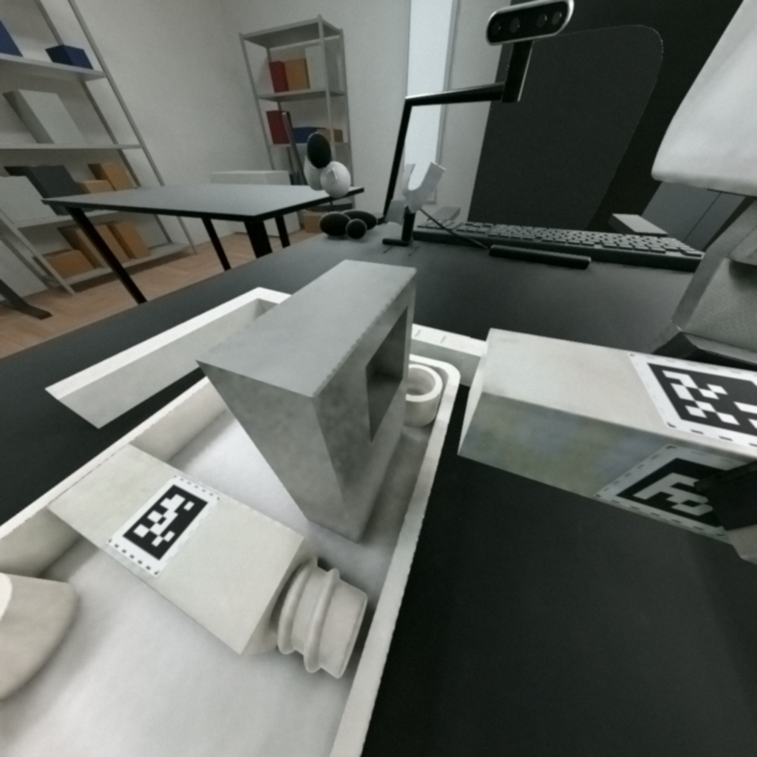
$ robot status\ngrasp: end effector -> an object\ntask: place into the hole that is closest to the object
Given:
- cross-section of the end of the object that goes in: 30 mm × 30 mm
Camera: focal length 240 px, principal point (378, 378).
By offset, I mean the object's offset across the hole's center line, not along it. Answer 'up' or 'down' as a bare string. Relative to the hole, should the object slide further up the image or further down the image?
down

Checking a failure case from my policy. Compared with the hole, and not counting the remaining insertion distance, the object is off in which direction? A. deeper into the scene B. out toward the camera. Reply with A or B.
A
